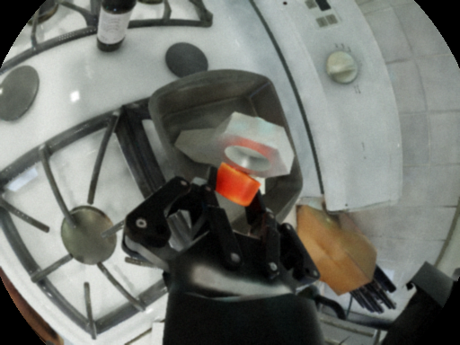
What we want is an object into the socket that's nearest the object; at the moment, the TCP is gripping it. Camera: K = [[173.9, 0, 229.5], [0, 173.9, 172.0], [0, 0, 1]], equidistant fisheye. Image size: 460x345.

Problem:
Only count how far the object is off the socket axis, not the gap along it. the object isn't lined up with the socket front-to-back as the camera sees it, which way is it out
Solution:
back, away from the camera

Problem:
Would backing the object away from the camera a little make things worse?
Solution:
Yes

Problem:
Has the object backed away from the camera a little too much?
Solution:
Yes

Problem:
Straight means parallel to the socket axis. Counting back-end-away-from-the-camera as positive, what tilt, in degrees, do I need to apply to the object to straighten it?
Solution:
-21 degrees

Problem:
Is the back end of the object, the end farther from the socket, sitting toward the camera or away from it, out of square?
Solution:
Away from it

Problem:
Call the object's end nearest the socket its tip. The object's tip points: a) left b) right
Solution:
b

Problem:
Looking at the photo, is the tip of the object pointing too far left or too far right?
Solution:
It's pointing too far right.
